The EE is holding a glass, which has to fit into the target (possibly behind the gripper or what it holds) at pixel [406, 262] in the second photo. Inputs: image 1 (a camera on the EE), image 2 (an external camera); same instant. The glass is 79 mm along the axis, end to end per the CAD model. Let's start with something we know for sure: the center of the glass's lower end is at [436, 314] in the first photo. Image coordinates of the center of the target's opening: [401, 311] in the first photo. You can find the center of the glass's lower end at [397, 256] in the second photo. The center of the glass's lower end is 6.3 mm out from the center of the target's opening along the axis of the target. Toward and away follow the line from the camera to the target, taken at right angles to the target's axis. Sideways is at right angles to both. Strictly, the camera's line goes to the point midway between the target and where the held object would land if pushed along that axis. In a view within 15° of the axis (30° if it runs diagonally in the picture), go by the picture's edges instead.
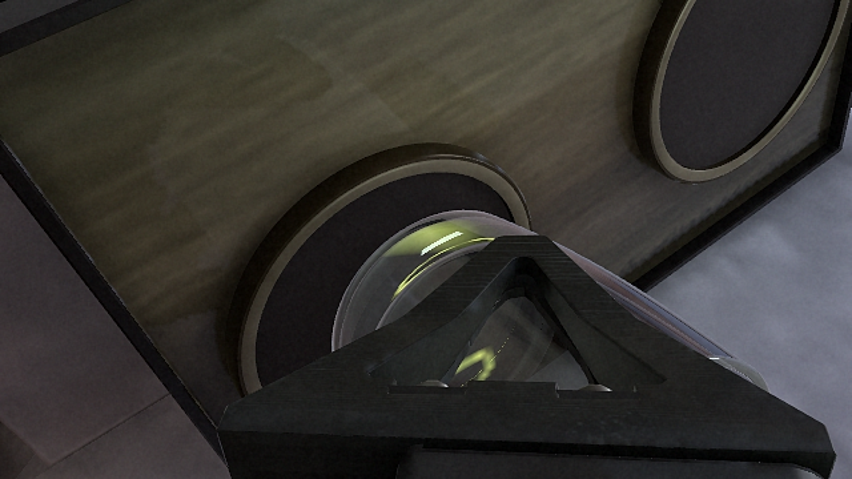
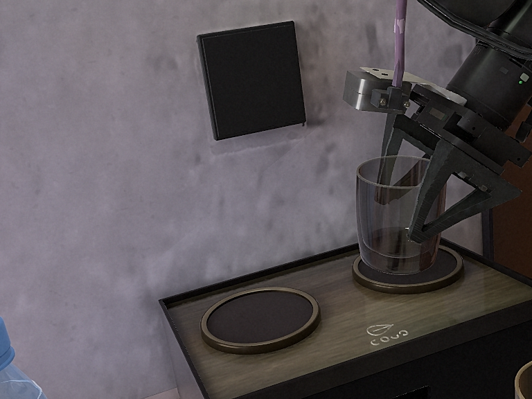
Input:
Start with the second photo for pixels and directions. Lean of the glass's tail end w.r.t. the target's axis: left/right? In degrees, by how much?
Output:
Right, 6 degrees

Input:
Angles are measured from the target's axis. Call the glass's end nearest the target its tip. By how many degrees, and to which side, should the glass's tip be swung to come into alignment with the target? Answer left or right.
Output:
6 degrees, right

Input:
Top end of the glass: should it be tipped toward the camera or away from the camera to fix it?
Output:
away

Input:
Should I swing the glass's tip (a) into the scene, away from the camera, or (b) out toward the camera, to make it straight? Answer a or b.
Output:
b

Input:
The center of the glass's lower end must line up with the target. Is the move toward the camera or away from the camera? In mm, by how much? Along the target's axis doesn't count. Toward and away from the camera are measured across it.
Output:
Away, 2.3 mm

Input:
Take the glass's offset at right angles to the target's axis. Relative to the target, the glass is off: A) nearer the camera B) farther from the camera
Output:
A

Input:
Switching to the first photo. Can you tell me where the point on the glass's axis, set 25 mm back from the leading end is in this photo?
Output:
[487, 364]

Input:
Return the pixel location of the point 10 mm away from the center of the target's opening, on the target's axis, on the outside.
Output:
[421, 332]

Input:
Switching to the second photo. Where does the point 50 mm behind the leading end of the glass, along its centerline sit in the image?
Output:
[399, 203]

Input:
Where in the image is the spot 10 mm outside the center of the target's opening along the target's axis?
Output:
[405, 251]

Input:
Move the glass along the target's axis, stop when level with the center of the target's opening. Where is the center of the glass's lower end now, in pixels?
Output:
[398, 263]

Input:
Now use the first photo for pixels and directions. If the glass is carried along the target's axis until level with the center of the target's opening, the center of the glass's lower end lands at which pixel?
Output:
[423, 300]

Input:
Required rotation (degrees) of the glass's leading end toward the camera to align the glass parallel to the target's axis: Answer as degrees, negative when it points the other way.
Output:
8
